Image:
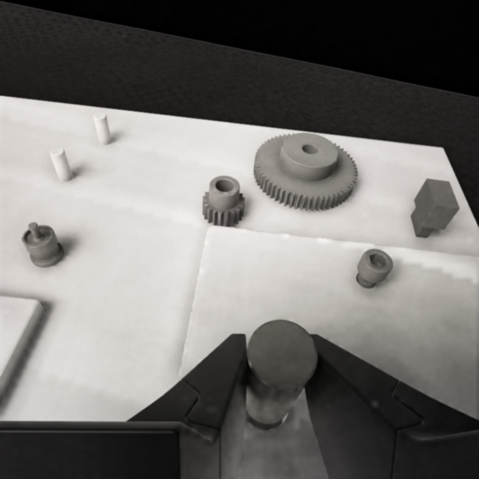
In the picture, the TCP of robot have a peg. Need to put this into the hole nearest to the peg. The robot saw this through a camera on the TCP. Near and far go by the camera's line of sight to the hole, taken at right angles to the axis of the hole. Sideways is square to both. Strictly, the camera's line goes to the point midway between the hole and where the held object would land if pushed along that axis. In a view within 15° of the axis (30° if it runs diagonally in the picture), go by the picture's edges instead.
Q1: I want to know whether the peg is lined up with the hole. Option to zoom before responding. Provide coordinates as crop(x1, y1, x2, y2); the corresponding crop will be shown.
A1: crop(180, 270, 360, 450)
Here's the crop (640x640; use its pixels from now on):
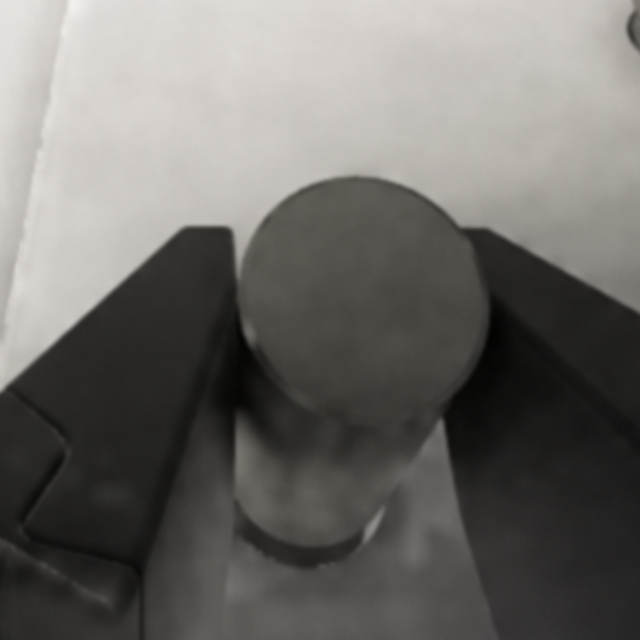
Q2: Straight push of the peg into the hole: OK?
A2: No. Swing the peg's tail end 7° away from the camera, pivoting on its lower end. Then guide it straight in.
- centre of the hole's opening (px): (303, 472)
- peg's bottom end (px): (309, 454)
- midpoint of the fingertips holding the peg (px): (315, 292)
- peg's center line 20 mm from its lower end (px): (326, 403)
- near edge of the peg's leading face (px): (274, 538)
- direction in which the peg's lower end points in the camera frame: [-0.01, 0.56, 0.83]
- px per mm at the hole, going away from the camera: 10.3
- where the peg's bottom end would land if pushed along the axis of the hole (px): (301, 473)
